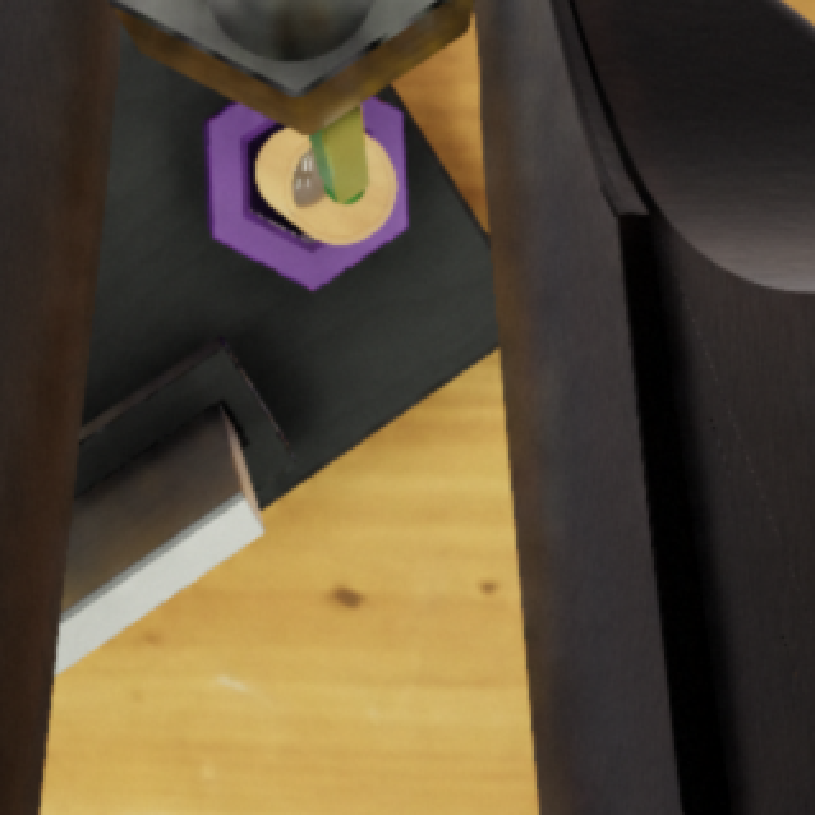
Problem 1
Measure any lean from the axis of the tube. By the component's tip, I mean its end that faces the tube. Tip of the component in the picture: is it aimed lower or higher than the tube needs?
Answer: lower
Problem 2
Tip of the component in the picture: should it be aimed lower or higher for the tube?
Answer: higher
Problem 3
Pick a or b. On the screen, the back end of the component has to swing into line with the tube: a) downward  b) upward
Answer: a
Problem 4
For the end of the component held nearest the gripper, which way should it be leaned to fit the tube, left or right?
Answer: right
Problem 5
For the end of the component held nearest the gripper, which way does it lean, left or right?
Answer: left
